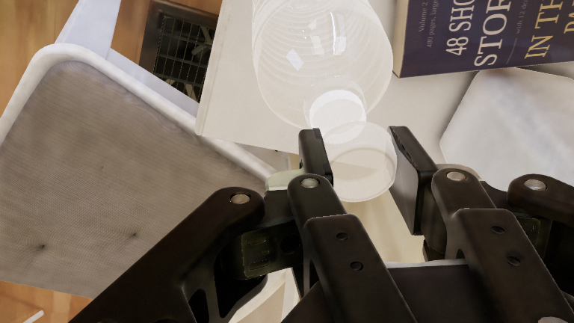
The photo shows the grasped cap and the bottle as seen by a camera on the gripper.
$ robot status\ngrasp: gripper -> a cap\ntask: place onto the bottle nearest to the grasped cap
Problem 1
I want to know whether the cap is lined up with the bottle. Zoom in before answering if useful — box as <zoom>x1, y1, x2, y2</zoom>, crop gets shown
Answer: <zoom>280, 40, 470, 230</zoom>
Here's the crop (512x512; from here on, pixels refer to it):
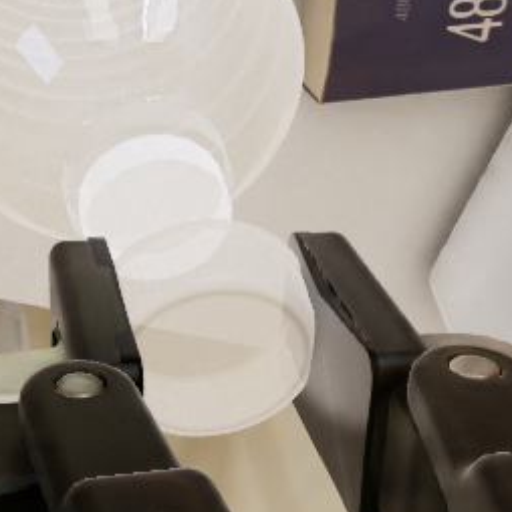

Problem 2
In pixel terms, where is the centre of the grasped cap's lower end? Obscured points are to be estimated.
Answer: (198, 305)

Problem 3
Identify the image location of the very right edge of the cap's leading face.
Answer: (304, 277)

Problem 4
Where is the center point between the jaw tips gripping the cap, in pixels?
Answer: (191, 306)

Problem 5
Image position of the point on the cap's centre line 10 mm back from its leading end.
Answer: (211, 357)

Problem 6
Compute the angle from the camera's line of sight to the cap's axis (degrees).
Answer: 42°

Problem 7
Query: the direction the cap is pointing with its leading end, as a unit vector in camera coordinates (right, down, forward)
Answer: [-0.06, -0.65, 0.75]

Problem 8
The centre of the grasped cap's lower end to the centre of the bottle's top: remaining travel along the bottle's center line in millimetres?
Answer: 24.1 mm

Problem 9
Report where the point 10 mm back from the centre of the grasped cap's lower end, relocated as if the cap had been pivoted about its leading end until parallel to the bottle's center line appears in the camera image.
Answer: (212, 356)

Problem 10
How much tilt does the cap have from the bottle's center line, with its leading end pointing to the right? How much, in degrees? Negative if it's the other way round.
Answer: +1

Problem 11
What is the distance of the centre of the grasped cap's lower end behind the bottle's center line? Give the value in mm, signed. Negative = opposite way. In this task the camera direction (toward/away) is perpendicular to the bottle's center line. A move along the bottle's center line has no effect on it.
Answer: -3.6

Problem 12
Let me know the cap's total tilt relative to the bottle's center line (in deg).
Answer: 1°
